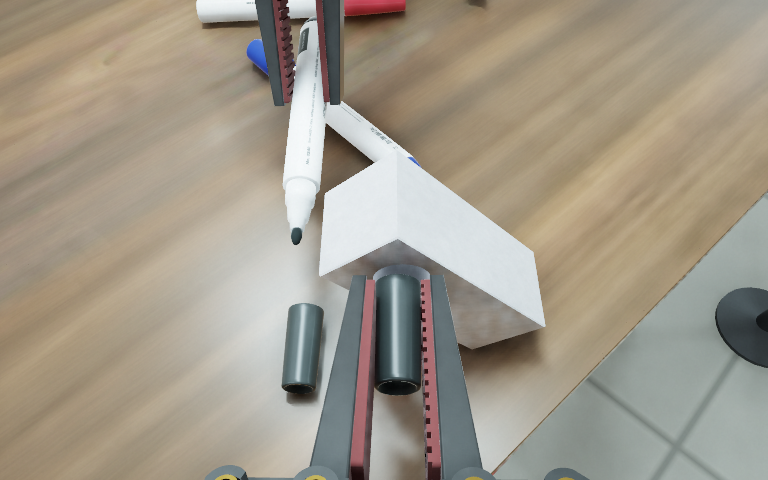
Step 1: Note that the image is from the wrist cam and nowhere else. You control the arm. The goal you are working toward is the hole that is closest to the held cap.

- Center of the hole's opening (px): [401, 279]
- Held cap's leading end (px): [397, 285]
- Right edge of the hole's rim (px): [431, 278]
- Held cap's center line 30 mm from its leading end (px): [397, 365]
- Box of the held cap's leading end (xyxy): [374, 273, 421, 297]
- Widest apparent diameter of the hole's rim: 58 px
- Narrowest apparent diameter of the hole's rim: 28 px
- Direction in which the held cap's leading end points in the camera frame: [0.02, -0.82, 0.58]
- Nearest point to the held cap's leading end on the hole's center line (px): [402, 288]
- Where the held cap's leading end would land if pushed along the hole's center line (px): [397, 275]
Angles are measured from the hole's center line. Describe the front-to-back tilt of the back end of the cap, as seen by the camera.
Leaning toward the camera
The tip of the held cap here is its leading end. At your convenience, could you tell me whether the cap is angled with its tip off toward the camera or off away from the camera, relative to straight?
Away
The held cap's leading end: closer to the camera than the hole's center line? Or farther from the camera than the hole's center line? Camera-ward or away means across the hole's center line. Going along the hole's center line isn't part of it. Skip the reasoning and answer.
Closer
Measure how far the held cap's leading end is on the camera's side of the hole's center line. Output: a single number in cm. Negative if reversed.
0.24
